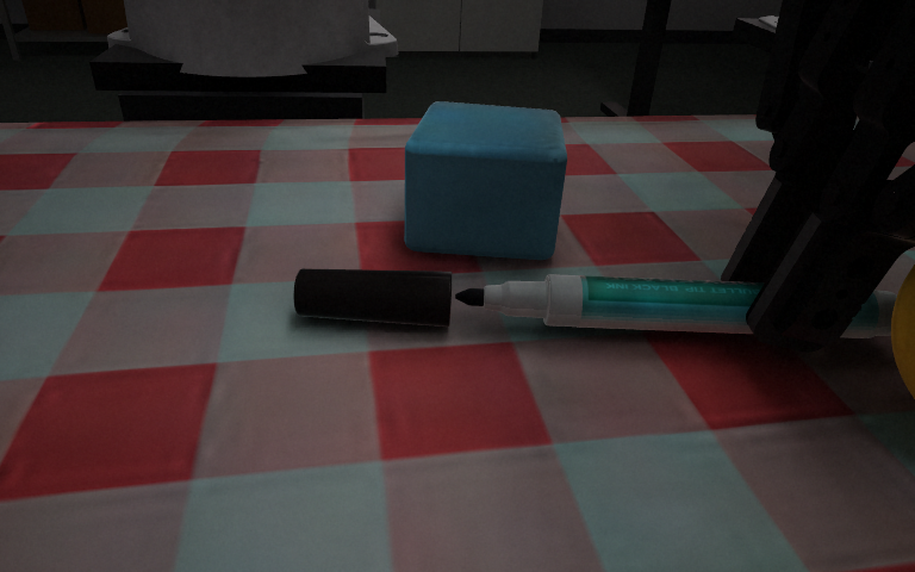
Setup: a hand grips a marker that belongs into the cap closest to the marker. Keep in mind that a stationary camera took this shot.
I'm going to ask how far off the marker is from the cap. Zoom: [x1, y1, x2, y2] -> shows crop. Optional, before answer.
[420, 220, 560, 360]
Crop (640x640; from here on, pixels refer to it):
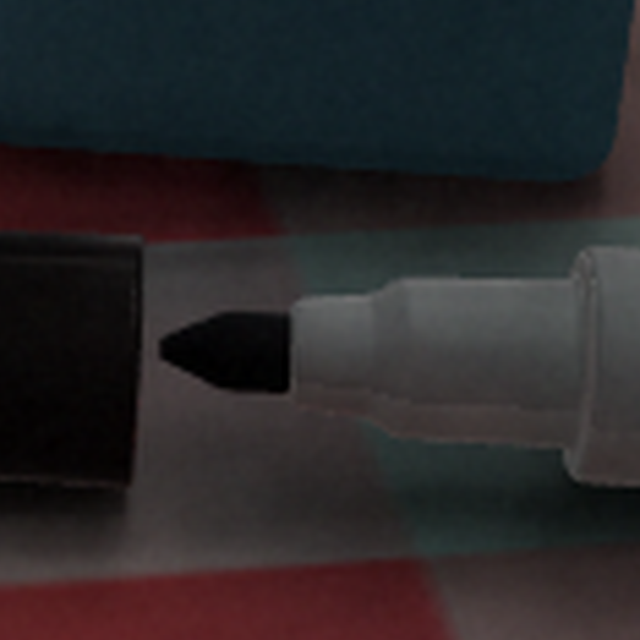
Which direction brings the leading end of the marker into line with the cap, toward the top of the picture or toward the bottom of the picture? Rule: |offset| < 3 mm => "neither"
neither
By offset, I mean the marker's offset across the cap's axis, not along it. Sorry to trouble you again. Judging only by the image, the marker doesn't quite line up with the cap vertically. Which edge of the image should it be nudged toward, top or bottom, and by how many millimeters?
Bottom, 1 mm
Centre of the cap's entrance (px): [139, 361]
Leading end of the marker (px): [160, 348]
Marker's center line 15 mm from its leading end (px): [397, 357]
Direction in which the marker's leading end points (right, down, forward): [-1.00, -0.04, -0.01]
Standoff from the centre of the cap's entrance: 1 mm
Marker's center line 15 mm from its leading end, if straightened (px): [397, 360]
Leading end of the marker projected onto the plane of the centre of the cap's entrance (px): [140, 347]
